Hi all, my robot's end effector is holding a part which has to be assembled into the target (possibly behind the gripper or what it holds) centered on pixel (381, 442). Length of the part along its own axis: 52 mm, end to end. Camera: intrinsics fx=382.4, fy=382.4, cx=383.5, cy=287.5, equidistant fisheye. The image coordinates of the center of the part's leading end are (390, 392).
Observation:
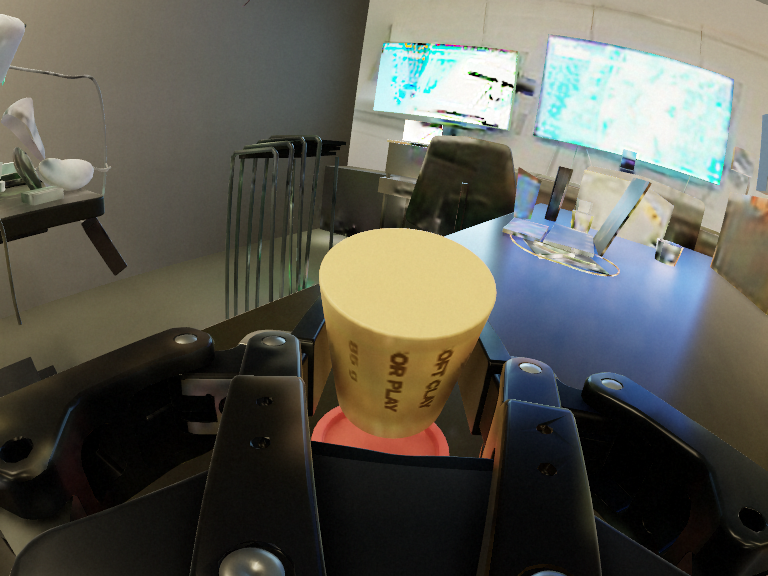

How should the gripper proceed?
Tilt the part's upper end 17 degrees further from the camera, pivoting on its leading end. Then push it straight in.
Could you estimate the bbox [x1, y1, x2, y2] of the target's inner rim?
[322, 405, 439, 487]
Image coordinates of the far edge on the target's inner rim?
(388, 406)
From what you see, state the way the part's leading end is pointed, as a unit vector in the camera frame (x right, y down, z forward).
[-0.08, 0.78, 0.63]
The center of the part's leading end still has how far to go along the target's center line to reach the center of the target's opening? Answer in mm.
25 mm
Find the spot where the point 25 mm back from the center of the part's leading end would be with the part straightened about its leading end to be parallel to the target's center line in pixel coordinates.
(401, 331)
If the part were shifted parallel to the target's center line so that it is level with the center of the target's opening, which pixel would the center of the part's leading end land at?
(381, 442)
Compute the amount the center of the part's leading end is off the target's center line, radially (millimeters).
0
